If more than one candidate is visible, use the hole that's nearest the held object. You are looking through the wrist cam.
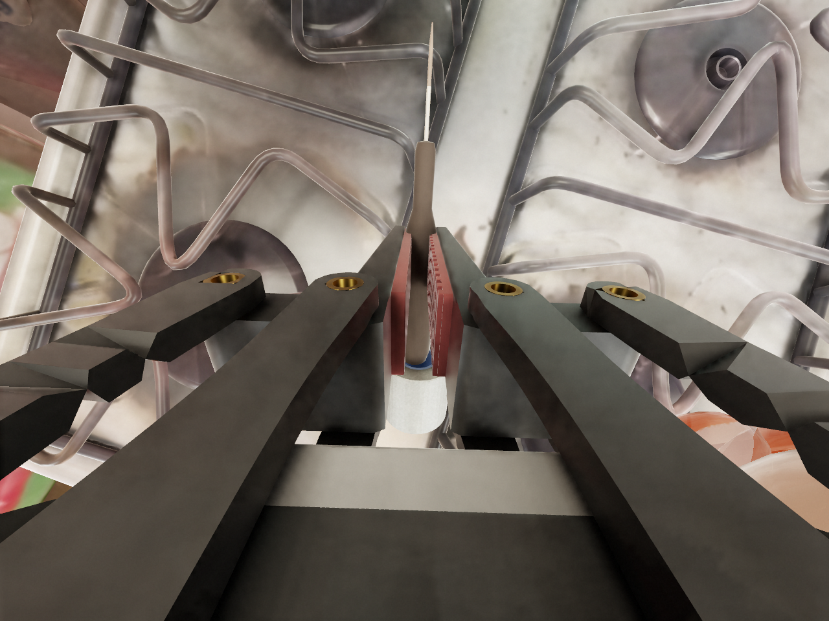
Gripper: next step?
Move the held object 1.9 mm right and 1.8 mm to the far side. Then guide it straight in.
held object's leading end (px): x=414, y=358
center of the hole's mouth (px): x=418, y=357
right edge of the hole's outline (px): x=434, y=358
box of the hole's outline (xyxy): [401, 347, 434, 367]
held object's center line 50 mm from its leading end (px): x=419, y=264
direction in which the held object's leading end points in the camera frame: [-0.04, 0.87, 0.49]
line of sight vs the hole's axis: 52°
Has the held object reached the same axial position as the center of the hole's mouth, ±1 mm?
yes
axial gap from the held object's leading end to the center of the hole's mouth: 0.3 mm
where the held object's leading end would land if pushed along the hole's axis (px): x=414, y=359
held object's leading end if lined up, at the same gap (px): x=418, y=356
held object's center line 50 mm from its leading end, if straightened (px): x=419, y=264
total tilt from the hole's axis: 1°
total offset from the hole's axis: 2.6 mm
